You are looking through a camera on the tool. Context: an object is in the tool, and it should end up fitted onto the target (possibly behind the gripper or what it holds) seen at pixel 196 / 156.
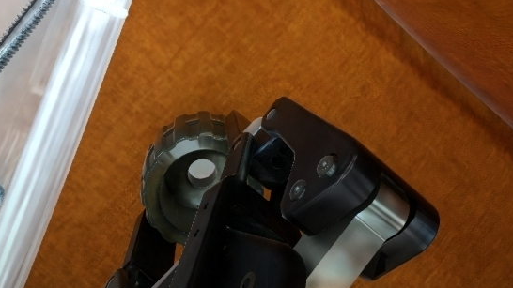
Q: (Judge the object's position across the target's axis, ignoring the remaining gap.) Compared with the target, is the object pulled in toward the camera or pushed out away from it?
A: Pushed out
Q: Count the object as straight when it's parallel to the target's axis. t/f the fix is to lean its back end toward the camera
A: true
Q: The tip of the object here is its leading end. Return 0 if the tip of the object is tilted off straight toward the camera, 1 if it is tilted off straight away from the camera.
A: 0
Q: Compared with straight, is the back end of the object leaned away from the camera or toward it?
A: Away from the camera
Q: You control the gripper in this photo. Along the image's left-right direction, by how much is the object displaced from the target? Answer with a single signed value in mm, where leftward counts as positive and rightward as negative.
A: -3.6 mm
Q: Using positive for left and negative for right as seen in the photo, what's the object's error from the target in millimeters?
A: -3.6 mm
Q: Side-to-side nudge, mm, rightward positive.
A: -3.6 mm
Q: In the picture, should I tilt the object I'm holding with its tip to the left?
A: No
